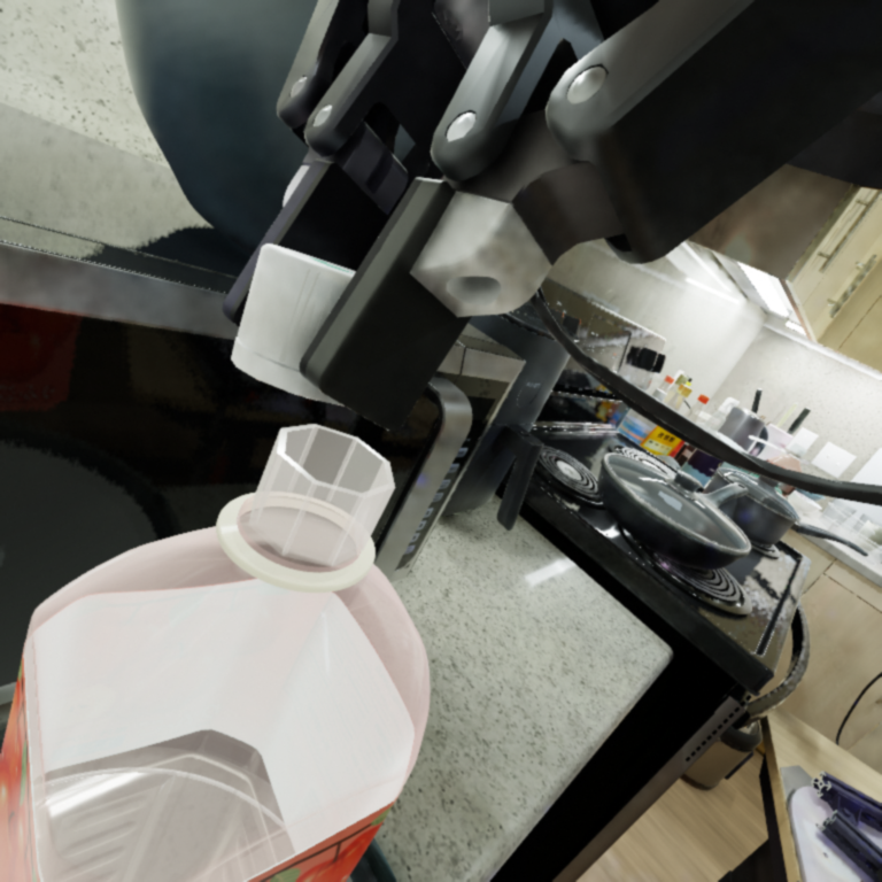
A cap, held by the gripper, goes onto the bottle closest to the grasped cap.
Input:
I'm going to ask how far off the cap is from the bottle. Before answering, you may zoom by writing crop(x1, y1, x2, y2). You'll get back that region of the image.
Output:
crop(130, 200, 460, 530)
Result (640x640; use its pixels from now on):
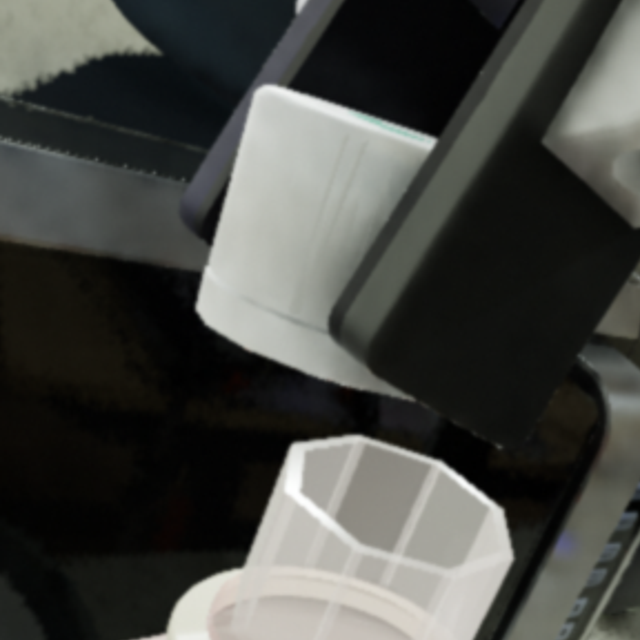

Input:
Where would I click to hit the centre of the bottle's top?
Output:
[403, 501]

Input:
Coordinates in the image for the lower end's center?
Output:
[356, 354]

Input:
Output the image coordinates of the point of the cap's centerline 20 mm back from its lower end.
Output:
[409, 165]

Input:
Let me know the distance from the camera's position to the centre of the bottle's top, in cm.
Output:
10.6 cm

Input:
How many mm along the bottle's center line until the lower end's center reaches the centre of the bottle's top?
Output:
9.6 mm

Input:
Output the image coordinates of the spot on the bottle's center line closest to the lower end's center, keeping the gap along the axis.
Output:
[438, 422]

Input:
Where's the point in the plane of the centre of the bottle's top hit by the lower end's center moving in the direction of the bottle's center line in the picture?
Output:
[325, 431]

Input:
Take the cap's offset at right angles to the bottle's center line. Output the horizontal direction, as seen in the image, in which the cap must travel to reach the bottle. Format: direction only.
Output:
right

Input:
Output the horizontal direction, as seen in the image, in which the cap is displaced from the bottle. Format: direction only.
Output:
left

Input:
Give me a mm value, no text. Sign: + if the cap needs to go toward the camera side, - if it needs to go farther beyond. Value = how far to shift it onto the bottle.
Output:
8.3

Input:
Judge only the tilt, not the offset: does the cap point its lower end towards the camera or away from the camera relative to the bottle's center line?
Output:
towards

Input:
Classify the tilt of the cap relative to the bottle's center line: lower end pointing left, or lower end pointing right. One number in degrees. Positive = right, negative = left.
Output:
6
